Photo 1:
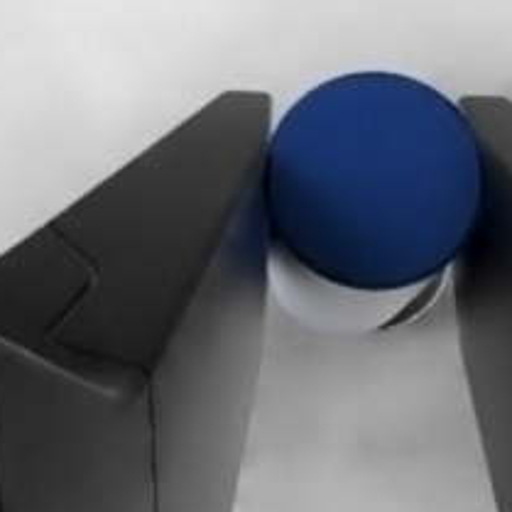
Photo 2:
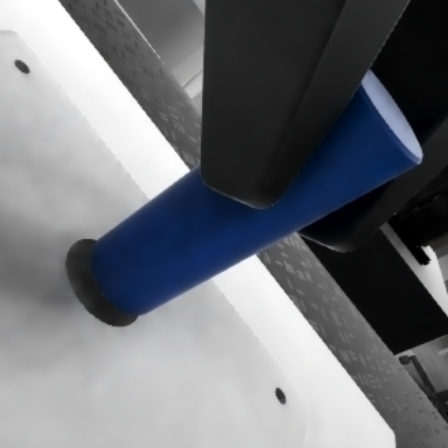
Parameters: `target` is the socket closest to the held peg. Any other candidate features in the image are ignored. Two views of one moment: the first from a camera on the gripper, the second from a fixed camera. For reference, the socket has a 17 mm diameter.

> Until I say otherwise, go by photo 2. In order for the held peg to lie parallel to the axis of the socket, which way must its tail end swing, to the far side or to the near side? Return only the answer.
far side
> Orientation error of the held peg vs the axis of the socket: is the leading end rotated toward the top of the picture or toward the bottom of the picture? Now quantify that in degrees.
up, 2°
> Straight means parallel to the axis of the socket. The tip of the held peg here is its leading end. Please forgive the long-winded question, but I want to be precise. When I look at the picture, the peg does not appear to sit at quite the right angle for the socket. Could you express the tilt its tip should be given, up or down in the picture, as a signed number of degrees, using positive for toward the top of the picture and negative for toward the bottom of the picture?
-2°
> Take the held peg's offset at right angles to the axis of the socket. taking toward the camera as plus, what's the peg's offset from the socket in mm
-3 mm
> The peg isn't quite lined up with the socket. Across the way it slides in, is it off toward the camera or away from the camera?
away
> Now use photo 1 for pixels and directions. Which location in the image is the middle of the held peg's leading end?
[342, 262]
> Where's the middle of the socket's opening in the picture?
[373, 250]
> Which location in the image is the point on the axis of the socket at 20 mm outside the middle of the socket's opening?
[379, 237]
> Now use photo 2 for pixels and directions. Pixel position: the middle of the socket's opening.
[105, 281]
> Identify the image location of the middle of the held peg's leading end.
[124, 275]
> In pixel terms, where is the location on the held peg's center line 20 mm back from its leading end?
[207, 221]
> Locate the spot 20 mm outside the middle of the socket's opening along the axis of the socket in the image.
[189, 221]
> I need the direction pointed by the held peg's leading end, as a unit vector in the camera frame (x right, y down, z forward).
[-0.65, 0.45, 0.61]
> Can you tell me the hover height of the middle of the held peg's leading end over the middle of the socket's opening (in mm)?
2 mm
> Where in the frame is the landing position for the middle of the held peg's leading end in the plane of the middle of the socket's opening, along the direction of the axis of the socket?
[118, 279]
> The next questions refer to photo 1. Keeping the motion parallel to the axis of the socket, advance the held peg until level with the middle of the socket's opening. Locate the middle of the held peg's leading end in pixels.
[342, 262]
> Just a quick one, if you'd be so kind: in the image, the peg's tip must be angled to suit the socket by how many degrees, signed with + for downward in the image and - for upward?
-4°
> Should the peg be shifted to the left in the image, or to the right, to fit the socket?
It should be shifted to the right.
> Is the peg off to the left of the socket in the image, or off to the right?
It's off to the left.
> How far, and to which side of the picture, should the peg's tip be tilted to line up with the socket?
2° to the right
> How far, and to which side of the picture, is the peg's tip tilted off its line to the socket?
2° to the left
